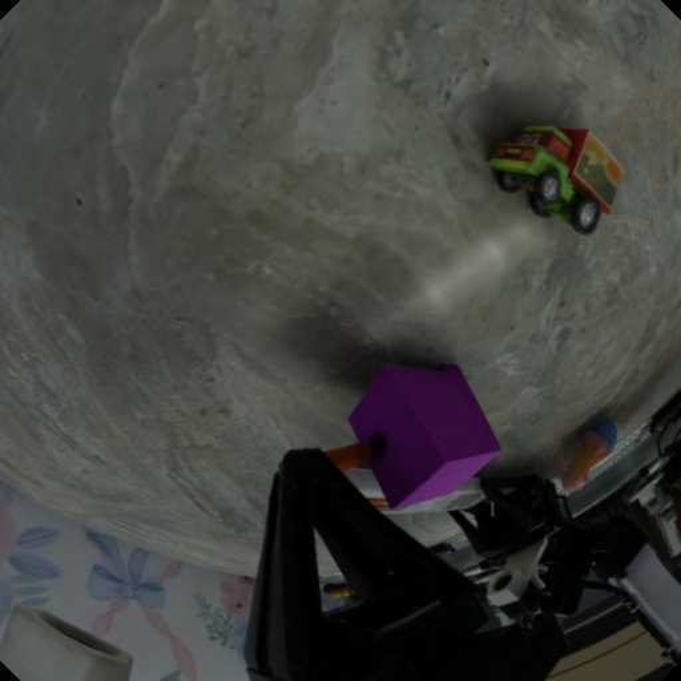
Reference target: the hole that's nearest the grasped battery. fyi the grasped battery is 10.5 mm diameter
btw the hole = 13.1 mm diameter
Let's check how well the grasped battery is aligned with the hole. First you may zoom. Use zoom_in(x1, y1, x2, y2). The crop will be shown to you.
zoom_in(290, 380, 430, 520)
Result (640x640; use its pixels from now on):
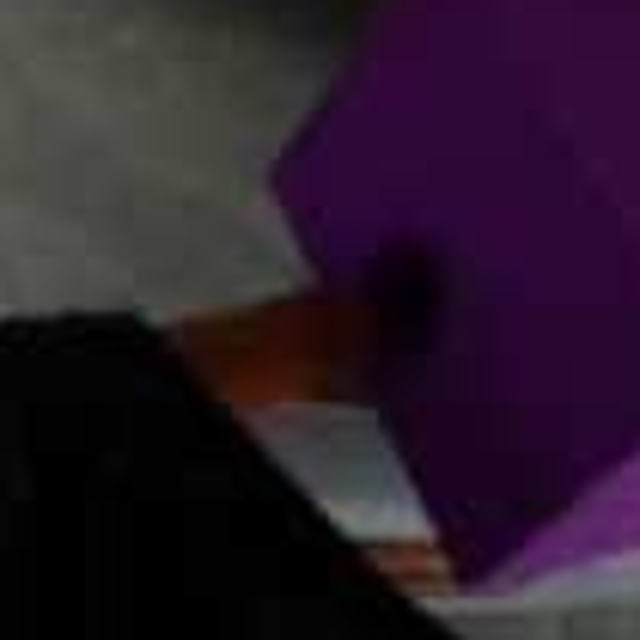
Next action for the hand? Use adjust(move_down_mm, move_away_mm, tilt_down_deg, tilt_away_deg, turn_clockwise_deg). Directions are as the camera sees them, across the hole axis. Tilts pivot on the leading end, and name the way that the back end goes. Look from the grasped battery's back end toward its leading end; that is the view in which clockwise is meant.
adjust(-2.5, -6.7, -9, 4, 0)
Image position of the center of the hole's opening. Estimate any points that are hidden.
[402, 299]
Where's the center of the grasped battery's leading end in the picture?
[345, 328]
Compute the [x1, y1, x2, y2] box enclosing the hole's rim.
[360, 234, 446, 364]
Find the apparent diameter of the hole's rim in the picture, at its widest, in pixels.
130
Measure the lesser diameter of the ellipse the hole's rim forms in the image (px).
86
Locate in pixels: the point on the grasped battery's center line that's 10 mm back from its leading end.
[270, 350]
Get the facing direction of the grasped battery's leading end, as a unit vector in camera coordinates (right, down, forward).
[0.77, 0.01, 0.64]
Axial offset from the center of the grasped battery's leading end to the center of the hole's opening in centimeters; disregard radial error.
0.20 cm
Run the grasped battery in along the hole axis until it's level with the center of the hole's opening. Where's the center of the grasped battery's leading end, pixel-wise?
[360, 327]
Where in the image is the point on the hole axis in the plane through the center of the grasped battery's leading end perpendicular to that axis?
[386, 300]
